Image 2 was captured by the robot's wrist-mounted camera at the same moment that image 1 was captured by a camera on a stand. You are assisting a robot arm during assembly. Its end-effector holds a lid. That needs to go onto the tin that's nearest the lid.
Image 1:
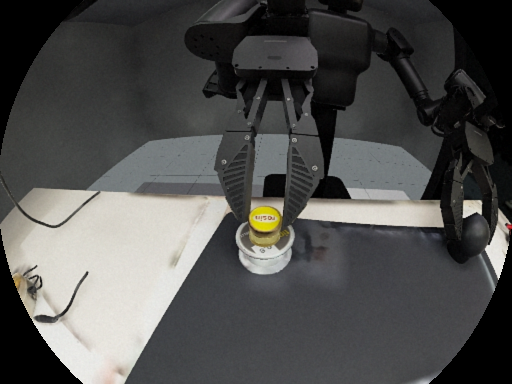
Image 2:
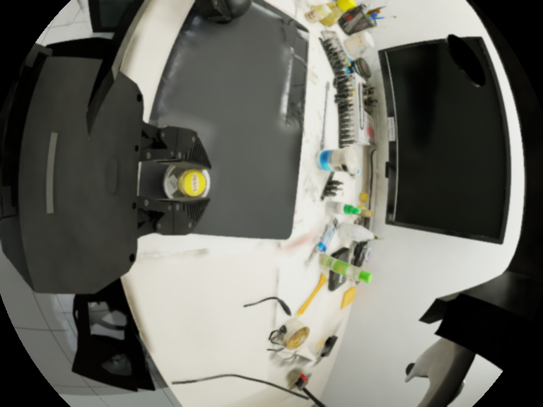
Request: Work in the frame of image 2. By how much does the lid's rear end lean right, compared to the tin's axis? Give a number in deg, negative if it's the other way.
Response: 10.5
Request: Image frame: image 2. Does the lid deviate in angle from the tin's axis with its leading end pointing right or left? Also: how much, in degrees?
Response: 10.5 degrees left
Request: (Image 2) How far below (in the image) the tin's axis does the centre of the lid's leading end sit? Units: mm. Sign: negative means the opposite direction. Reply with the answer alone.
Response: -1
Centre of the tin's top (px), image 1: (264, 227)
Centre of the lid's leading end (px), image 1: (265, 223)
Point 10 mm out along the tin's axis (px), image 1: (264, 219)
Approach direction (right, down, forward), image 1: [0.03, 0.82, 0.58]
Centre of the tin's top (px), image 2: (190, 183)
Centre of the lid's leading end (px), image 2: (192, 183)
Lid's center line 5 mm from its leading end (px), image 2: (193, 183)
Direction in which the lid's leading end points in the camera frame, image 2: [-0.73, -0.09, 0.68]
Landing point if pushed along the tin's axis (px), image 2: (190, 183)
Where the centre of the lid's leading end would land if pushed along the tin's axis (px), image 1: (265, 227)
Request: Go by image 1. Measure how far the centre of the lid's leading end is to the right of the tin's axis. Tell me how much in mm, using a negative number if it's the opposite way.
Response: 1
